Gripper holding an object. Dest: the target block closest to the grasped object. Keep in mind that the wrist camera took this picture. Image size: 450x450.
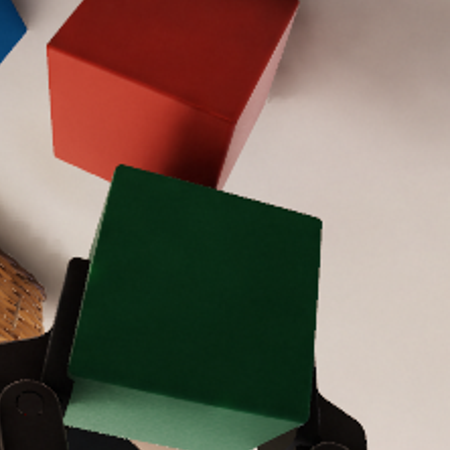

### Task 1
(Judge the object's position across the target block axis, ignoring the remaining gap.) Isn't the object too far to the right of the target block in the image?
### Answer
Yes
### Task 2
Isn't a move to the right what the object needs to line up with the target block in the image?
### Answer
No
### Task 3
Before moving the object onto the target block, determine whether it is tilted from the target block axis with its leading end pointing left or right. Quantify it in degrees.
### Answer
Left, 15°
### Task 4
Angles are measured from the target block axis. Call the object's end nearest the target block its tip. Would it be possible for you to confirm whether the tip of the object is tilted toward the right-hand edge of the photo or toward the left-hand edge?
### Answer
It is tilted toward the left-hand edge.
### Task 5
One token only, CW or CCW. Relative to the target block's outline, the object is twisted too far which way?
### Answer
CW
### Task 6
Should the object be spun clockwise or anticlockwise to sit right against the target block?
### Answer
anticlockwise
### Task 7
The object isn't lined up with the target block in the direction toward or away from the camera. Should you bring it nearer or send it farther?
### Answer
Nearer
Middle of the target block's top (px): [130, 143]
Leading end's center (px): [196, 236]
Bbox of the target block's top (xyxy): [43, 43, 235, 227]
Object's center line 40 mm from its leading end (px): [172, 384]
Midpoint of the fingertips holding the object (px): [184, 298]
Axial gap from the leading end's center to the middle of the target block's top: 12 mm
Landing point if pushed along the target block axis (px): [214, 201]
